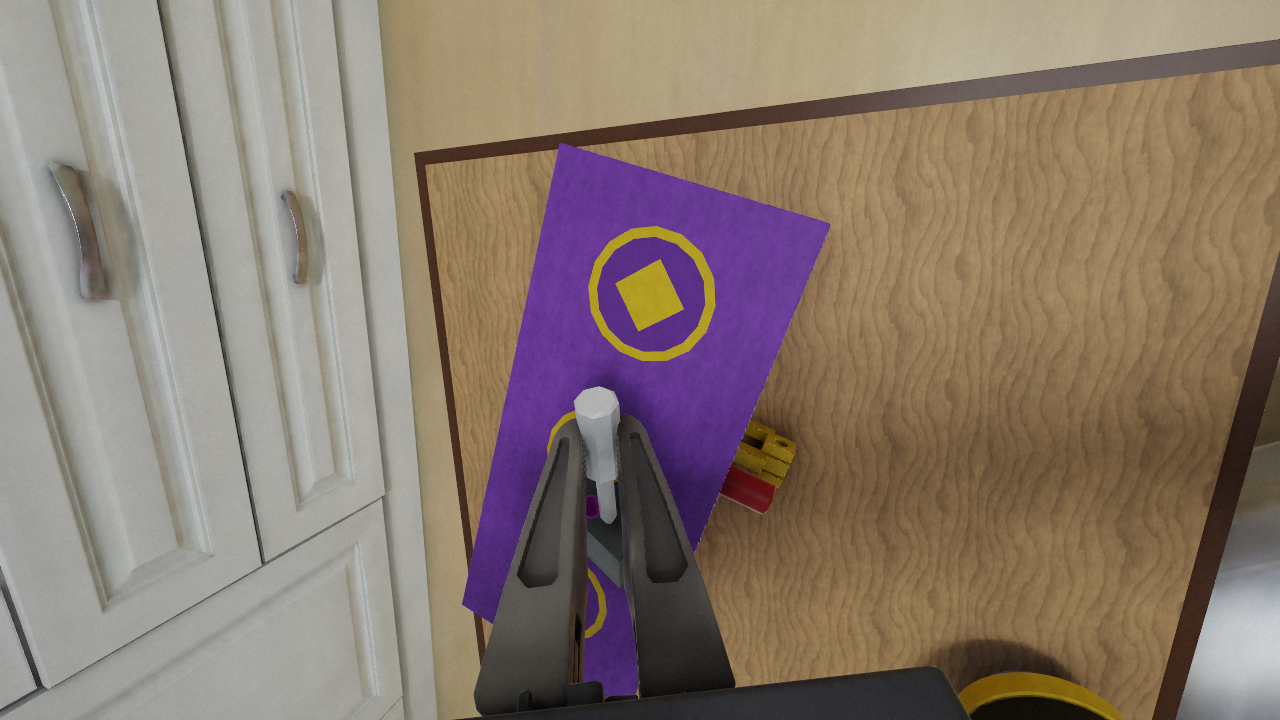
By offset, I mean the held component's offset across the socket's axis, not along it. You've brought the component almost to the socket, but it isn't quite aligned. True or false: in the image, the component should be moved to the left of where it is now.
True
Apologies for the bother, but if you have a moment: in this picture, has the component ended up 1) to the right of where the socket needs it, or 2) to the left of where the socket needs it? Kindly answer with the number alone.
1
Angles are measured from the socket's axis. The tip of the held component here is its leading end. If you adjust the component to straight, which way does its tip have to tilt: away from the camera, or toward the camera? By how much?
Away from the camera, 12 degrees
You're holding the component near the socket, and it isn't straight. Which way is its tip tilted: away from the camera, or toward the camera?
toward
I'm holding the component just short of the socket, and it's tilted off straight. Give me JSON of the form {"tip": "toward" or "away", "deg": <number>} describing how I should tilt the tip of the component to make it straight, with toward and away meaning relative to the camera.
{"tip": "away", "deg": 12}
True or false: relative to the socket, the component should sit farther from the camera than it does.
True
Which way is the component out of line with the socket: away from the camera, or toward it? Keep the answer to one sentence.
It is out of line toward the camera.
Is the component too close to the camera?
Yes.
